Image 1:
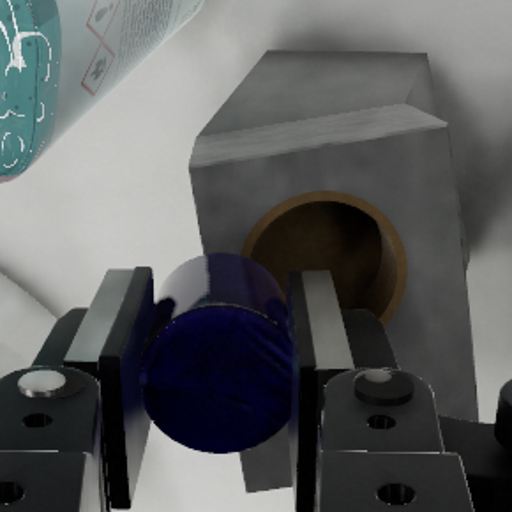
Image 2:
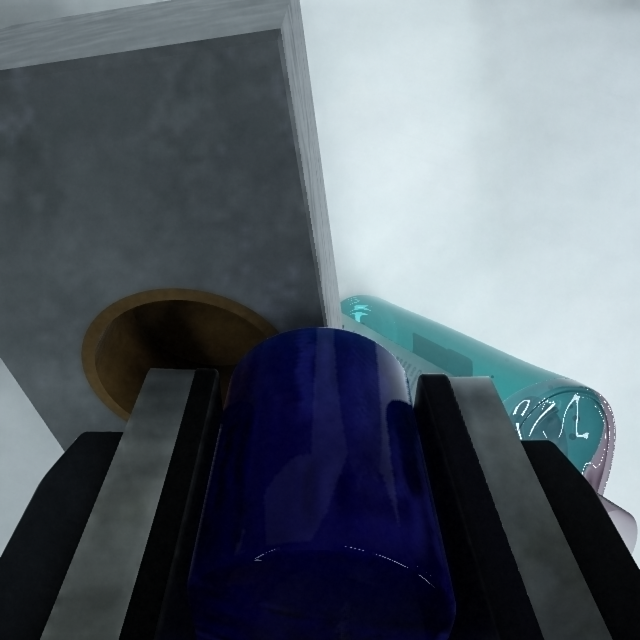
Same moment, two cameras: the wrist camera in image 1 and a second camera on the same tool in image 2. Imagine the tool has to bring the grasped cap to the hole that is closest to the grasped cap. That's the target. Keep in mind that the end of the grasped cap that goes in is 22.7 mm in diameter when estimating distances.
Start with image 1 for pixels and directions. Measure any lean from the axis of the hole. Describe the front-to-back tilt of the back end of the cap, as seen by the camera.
Leaning away from the camera

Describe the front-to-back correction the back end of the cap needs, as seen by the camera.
Leaning toward the camera

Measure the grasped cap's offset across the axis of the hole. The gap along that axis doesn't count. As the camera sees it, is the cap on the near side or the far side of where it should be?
the far side

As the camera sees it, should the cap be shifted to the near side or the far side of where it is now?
the near side

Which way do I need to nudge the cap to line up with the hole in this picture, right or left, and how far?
Right, 18.3 mm

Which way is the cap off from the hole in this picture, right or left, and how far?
Left, 18.3 mm

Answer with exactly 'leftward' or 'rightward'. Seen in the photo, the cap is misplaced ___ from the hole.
leftward
